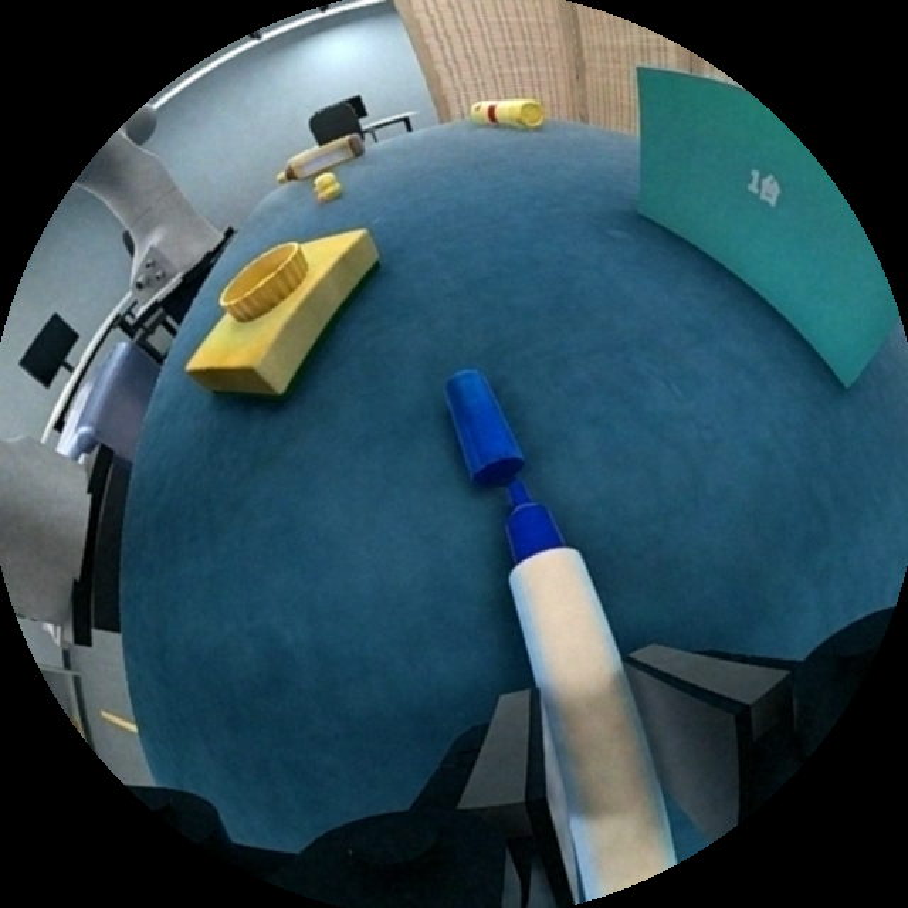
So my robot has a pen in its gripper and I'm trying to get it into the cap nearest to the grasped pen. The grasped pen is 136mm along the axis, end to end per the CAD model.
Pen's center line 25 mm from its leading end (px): (549, 580)
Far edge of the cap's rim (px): (502, 481)

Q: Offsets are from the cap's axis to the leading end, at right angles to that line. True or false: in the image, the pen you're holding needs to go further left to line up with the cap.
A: True

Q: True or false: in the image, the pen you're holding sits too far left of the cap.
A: False
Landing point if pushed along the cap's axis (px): (506, 464)

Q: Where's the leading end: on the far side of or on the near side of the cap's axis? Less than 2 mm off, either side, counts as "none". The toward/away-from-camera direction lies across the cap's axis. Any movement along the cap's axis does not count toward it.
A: Near side
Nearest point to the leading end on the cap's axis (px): (507, 494)

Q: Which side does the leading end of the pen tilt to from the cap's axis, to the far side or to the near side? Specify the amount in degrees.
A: Far side, 20°

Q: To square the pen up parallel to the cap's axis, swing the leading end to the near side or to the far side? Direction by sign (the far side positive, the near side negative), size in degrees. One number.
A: -20
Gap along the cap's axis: 6 mm
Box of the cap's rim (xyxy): [474, 458, 522, 484]
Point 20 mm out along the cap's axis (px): (526, 546)
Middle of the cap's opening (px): (498, 472)

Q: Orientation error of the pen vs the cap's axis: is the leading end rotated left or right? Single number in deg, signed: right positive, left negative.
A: 1
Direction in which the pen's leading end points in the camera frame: [-0.14, -0.65, 0.74]
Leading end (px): (515, 486)
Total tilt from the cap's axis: 20°
